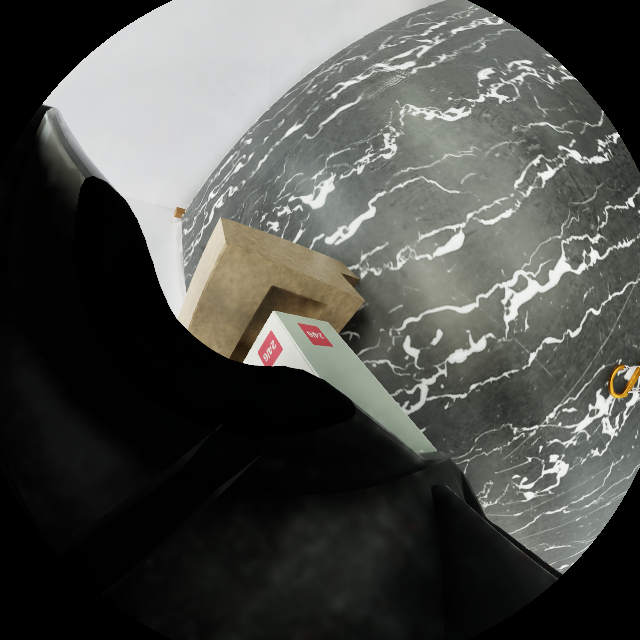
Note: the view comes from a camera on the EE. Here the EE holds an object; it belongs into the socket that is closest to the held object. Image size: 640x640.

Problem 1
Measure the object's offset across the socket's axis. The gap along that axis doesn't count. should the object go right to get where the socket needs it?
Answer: yes
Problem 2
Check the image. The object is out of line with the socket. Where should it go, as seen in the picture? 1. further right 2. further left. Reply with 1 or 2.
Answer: 1
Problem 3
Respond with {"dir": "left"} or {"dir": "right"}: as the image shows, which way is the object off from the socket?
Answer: {"dir": "left"}
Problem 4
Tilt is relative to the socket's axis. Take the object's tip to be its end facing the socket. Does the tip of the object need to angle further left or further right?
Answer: Further right
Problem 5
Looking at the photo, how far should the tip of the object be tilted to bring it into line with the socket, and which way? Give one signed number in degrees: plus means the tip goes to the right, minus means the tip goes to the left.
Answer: 7°
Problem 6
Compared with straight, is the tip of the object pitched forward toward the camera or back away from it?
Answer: The tip is pitched forward toward the camera.
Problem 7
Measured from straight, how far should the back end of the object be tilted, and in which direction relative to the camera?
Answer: 2°, toward the camera
